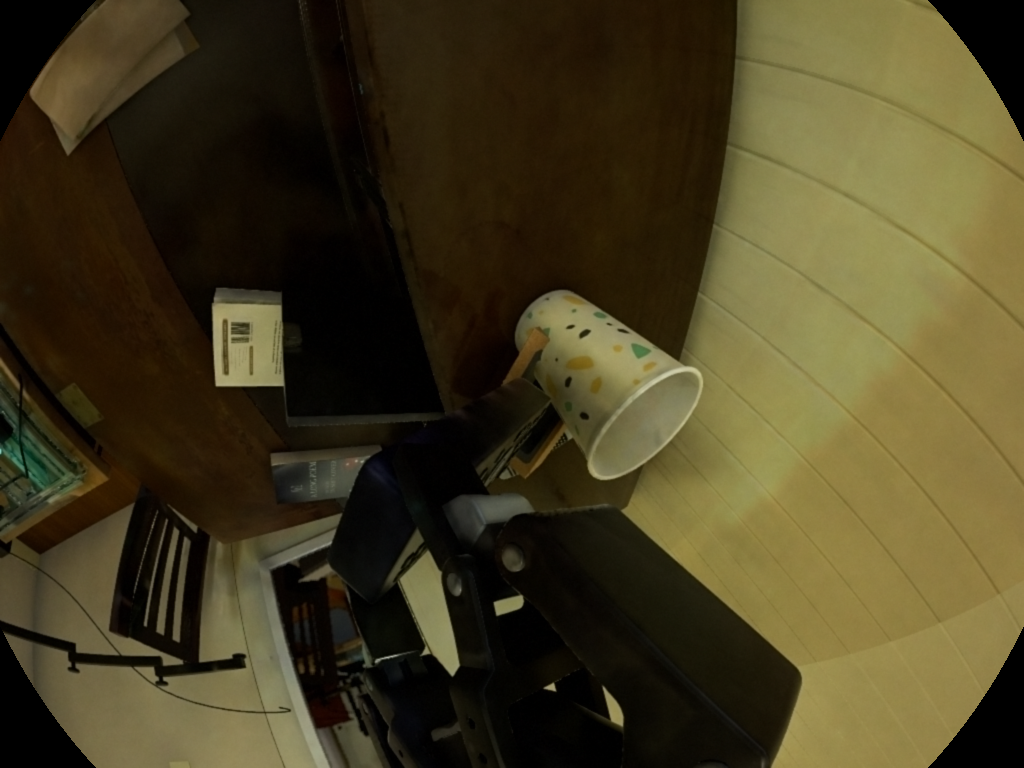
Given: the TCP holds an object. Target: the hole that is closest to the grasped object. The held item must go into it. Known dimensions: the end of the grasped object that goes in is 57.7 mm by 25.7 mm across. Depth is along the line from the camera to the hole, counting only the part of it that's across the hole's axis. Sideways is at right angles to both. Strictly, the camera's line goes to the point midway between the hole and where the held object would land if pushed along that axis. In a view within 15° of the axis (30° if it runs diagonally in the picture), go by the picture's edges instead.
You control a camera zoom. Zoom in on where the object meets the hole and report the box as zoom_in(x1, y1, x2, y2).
zoom_in(270, 290, 660, 680)
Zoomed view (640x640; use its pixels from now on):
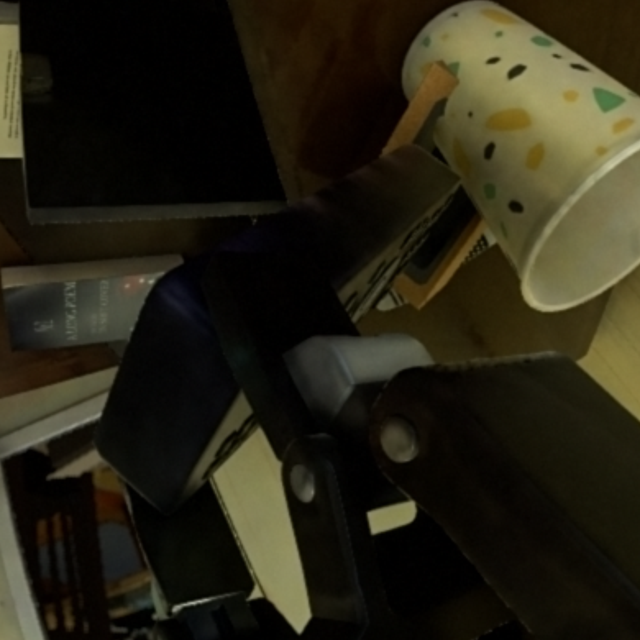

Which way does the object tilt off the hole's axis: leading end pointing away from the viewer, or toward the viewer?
away

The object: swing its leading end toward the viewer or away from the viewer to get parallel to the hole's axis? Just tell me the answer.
toward

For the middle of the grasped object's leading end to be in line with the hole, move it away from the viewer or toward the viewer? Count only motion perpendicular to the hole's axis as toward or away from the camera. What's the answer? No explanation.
toward

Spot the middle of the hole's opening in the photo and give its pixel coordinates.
(432, 195)

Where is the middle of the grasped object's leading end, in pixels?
(400, 217)

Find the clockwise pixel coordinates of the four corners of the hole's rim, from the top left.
(440, 110), (503, 157), (424, 273), (369, 228)

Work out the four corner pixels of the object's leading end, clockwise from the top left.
(410, 141), (463, 178), (390, 287), (342, 252)

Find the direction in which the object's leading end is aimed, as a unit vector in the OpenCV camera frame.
[0.33, -0.19, 0.92]

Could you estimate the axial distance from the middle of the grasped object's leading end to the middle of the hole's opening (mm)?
20.8

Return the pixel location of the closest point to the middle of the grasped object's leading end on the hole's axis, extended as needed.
(408, 210)

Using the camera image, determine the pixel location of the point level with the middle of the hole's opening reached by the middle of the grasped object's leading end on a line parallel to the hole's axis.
(424, 202)

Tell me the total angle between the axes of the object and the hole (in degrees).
8.8
